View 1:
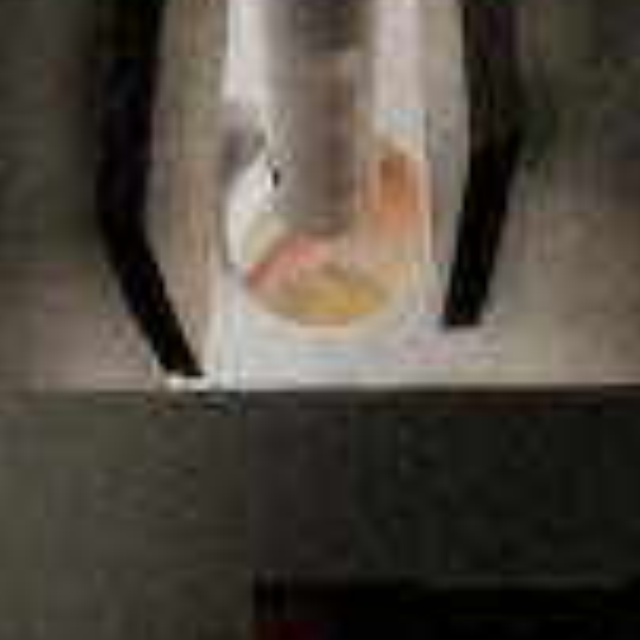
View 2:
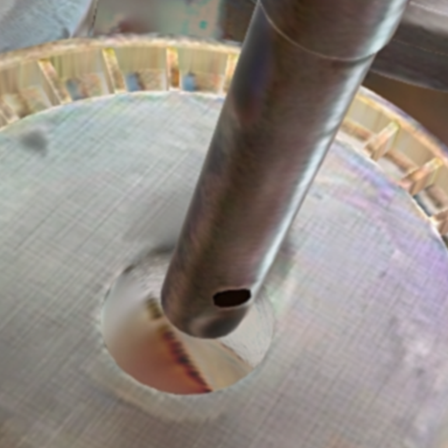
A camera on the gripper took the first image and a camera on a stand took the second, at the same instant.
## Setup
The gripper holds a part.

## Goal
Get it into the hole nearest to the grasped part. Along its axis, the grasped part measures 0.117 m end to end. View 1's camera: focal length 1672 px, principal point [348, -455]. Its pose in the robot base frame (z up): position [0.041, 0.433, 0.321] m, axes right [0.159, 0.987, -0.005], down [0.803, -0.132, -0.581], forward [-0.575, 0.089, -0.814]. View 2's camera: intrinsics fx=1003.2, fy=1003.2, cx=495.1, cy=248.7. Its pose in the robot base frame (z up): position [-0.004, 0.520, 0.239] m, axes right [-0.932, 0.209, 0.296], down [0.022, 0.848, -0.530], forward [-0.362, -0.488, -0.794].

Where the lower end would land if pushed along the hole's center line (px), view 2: [202, 317]
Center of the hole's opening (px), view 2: [189, 318]
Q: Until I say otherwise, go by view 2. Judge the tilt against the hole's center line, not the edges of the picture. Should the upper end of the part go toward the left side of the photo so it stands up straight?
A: Yes
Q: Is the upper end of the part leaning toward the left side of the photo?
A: No
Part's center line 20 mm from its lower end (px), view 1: [322, 124]
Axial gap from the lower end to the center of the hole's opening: 5.6 mm
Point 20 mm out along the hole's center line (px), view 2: [197, 253]
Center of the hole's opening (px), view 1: [327, 217]
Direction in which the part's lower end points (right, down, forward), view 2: [-0.41, 0.51, 0.76]
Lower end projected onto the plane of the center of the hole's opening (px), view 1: [324, 201]
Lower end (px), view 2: [205, 300]
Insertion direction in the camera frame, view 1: [0.00, 0.58, 0.81]
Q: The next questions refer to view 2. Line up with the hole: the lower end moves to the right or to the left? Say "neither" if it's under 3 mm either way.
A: neither
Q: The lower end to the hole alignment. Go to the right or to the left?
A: Left
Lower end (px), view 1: [324, 189]
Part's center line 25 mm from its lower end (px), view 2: [239, 218]
